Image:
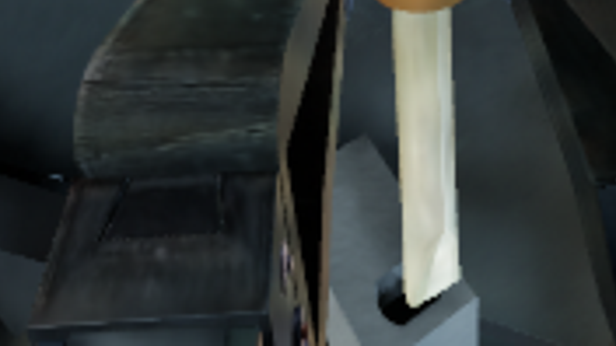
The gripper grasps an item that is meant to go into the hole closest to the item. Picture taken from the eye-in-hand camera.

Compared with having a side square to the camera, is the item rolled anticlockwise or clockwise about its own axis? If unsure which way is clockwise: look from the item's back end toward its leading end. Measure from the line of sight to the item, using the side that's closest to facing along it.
anticlockwise
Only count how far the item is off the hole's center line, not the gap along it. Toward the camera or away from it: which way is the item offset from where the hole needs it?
Toward
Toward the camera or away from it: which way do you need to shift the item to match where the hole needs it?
Away
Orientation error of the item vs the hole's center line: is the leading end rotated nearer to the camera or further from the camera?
nearer
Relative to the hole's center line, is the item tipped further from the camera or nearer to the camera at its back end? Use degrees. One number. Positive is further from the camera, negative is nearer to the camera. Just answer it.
11
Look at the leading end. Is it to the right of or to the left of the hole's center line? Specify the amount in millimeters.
right, 5 mm
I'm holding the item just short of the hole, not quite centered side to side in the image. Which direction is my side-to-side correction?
Leftward.
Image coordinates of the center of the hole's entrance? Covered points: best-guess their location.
(408, 289)
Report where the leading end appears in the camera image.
(432, 289)
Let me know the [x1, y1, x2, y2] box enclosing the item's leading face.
[404, 269, 460, 311]
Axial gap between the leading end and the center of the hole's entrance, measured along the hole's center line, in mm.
8 mm
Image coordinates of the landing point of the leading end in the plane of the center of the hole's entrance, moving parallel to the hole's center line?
(433, 310)
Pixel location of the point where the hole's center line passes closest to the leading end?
(406, 268)
